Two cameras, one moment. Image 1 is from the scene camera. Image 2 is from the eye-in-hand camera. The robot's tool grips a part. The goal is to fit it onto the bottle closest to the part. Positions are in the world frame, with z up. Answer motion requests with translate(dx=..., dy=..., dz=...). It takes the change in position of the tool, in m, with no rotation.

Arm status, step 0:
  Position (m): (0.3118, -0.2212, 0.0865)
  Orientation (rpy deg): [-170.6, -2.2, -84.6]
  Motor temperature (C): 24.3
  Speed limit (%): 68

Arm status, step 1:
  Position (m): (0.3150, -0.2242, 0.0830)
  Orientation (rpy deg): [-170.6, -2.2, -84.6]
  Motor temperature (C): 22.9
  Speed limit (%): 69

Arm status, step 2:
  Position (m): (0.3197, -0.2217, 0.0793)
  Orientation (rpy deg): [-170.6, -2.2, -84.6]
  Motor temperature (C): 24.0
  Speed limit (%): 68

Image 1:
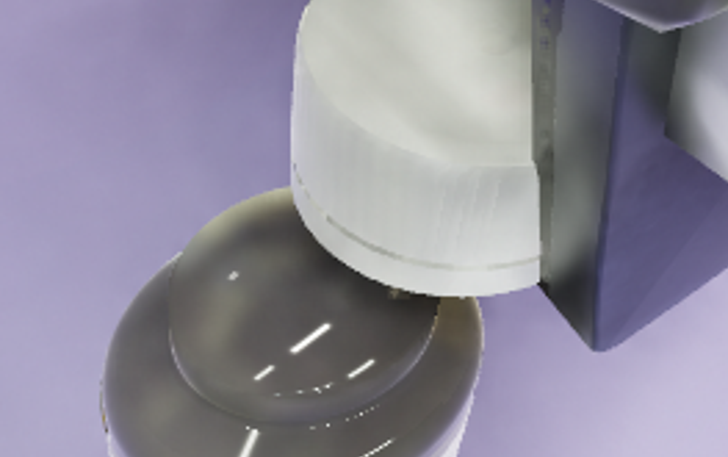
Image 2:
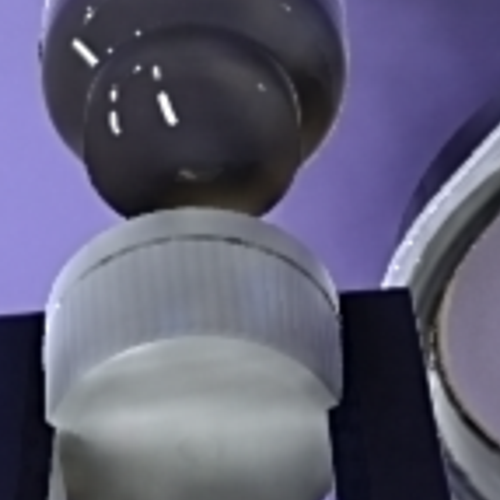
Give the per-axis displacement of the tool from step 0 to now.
(0.0079, -0.0005, -0.0072)
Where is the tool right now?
(0.3197, -0.2217, 0.0793)
